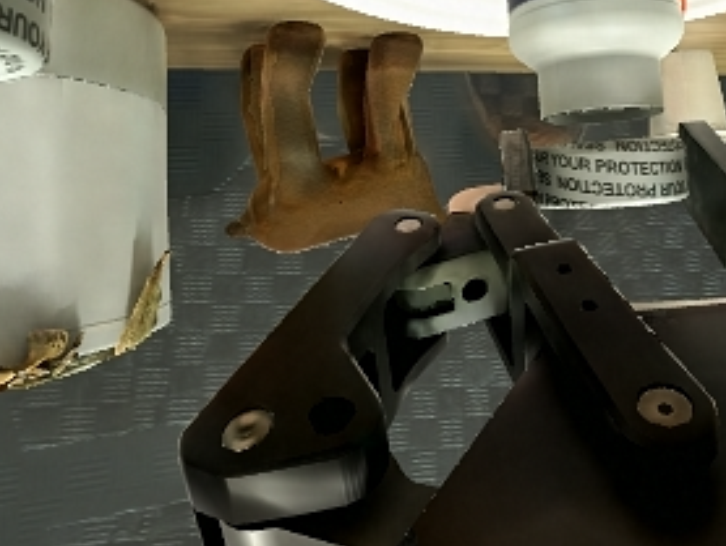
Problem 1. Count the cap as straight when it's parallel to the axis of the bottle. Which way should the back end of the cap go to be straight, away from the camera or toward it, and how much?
Toward the camera, 4.4 degrees.
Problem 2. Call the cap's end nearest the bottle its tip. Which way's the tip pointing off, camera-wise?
Toward the camera.
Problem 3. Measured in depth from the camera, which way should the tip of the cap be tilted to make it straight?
Away from the camera
